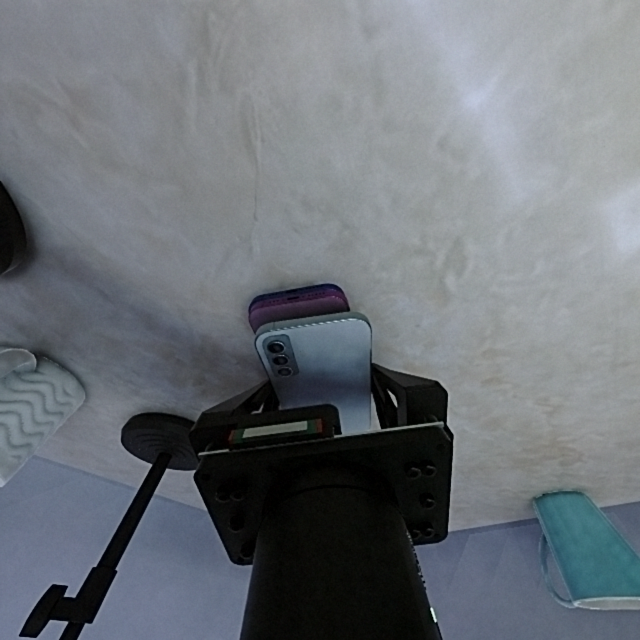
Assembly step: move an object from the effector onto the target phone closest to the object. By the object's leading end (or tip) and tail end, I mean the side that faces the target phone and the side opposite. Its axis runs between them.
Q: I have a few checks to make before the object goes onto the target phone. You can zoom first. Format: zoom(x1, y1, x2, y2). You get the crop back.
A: zoom(190, 230, 420, 460)
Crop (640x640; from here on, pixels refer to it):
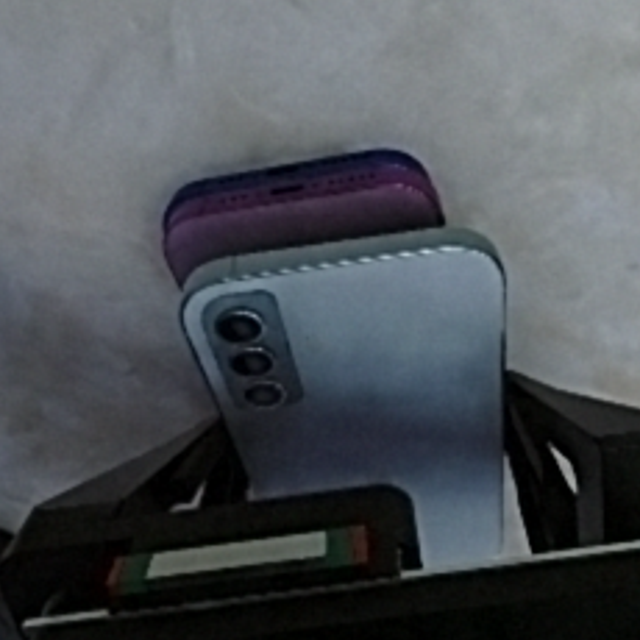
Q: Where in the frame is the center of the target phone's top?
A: [354, 405]
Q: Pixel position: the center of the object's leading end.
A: [372, 436]
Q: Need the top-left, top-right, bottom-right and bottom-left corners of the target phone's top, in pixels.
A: [143, 222], [434, 173], [503, 532], [305, 547]
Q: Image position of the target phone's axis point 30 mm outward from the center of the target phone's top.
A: [347, 494]
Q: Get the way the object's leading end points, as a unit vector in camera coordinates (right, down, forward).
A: [-0.07, -0.65, 0.75]
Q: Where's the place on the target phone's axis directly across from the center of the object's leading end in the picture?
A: [352, 437]
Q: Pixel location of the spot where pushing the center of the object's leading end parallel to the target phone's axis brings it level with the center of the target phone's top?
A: [374, 403]
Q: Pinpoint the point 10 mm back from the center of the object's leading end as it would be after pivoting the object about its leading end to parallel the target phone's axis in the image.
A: [371, 466]
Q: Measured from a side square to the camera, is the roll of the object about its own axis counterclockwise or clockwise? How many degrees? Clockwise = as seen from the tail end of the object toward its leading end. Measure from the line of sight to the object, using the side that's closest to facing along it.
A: Counterclockwise, 4°
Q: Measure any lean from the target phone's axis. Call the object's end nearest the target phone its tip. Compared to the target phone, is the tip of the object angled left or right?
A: Left.
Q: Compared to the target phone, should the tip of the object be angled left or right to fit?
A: Right.
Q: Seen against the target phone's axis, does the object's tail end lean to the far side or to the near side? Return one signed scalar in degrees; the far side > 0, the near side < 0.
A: 4
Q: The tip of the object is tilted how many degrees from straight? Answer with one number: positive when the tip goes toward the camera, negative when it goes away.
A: +4°
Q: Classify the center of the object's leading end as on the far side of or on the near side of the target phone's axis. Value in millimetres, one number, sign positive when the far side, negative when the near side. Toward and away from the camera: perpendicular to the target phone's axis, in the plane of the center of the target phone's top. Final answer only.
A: -1.1
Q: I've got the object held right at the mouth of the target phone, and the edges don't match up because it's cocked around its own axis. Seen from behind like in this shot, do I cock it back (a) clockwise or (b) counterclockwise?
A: b
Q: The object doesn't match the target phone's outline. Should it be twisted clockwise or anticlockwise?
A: anticlockwise
